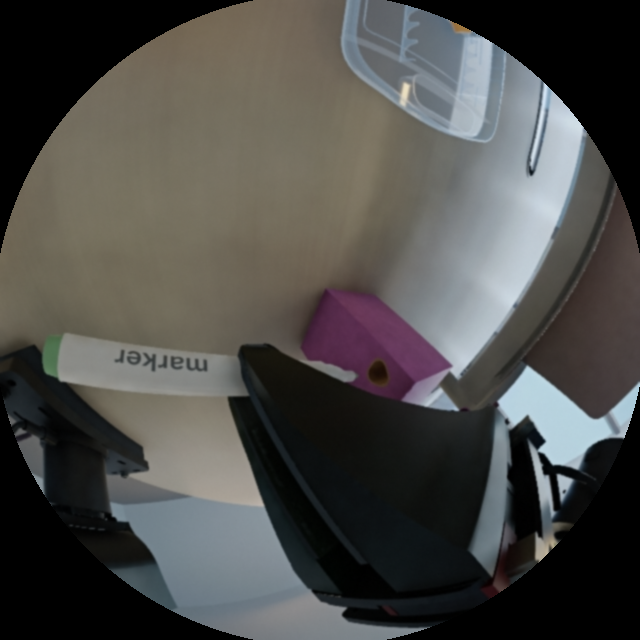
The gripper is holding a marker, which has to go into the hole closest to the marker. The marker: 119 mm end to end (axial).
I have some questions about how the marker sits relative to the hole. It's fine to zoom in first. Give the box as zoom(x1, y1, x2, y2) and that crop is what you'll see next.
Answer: zoom(330, 310, 430, 410)
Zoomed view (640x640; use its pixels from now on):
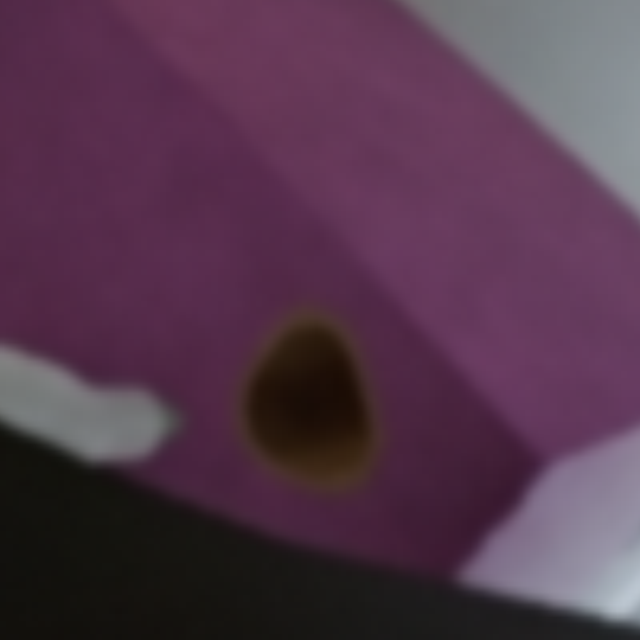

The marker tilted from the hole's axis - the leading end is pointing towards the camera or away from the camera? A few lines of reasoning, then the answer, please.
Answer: If it were straight, the marker would be seen about 45° from end-on
It's seen about 38° from end-on
Its back end leans 45 - 38 = 7° towards the camera, so its leading end points away from the camera
Answer: away

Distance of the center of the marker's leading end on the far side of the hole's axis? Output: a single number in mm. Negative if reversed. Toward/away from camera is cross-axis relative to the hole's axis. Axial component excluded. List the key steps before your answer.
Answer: Leading end at (178, 420), hole at (308, 406)
Gap along the axis ≈ 14.3 mm
Pushed straight in, it lands at (298, 393)
Its miss has a component of 6.6 px away from the camera
Scale that way ≈ 9.29 px/mm
Offset = 6.6 / 9.29 = 0.7 mm
Answer: 0.7

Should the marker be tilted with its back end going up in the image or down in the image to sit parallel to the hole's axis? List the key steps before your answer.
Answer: Leading end at (178, 420)
10 mm back along its center line: (91, 425)
If it were straight, that would be at (79, 441)
The difference has a component of 13.5 px up in the image
At about 14.05 px/mm, that's 13.5 / 14.05 = 1.0 mm
Its back end leans asin(1.0 / 10) = 6° that way, so its leading end points down in the image
Answer: down
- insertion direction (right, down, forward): [0.80, 0.01, 0.60]
